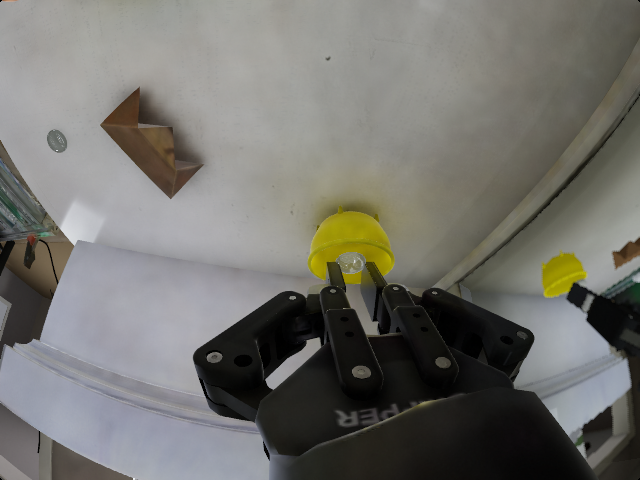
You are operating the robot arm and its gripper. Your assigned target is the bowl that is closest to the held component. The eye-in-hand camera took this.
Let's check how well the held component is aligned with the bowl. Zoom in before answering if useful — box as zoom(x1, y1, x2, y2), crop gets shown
zoom(230, 160, 410, 340)
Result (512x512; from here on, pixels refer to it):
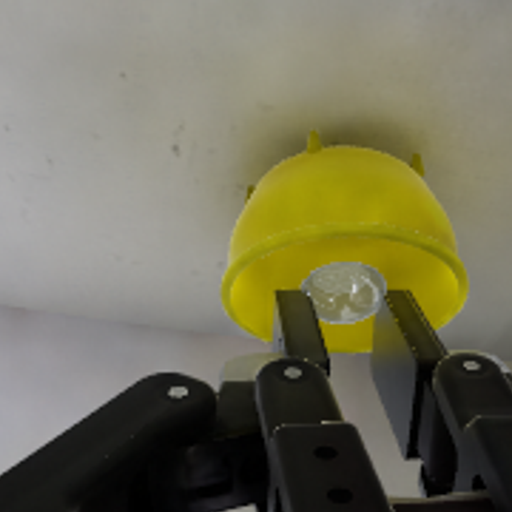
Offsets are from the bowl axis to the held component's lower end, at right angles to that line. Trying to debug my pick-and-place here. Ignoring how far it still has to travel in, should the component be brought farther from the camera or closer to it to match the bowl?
Farther
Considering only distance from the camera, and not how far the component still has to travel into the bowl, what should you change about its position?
Move it farther from the camera
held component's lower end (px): (342, 278)
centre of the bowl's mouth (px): (344, 301)
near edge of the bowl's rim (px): (342, 238)
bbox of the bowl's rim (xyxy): [231, 238, 458, 350]
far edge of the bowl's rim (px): (345, 351)
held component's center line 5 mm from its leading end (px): (344, 298)
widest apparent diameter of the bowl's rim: 227 px
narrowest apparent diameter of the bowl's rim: 112 px
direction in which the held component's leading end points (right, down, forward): [-0.02, -0.83, 0.55]
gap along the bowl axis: 2.9 mm
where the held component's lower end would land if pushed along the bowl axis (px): (342, 267)
